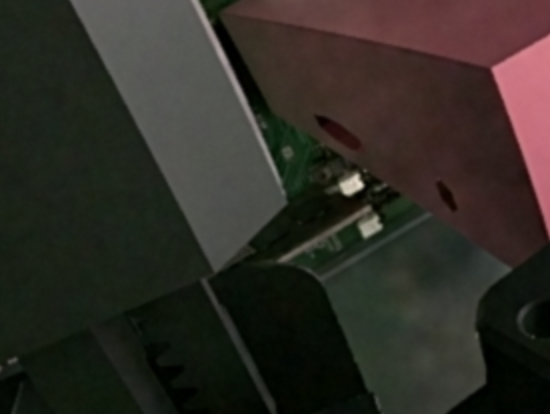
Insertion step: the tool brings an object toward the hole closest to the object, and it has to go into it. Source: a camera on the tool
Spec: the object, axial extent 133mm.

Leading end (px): (343, 194)
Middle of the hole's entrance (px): (338, 133)
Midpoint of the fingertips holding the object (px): (207, 296)
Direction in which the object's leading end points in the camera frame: [0.86, -0.51, 0.06]
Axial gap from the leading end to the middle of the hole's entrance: 7.3 mm
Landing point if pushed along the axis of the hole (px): (364, 181)
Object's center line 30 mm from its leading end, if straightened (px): (251, 249)

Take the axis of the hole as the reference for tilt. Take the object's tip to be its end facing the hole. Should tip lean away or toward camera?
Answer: toward

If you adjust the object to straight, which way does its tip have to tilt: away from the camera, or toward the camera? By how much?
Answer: Toward the camera, 8 degrees

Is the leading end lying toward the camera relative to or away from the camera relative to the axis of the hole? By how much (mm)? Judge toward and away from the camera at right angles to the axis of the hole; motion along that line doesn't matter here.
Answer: Hard to tell from this view: somewhere between 2.0 mm toward and 9.0 mm away. I'd look again from closer, or from another side.

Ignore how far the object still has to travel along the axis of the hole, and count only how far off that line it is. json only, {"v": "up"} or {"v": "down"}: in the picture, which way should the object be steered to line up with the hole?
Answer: {"v": "up"}

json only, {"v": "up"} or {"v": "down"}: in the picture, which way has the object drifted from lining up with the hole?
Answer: {"v": "down"}
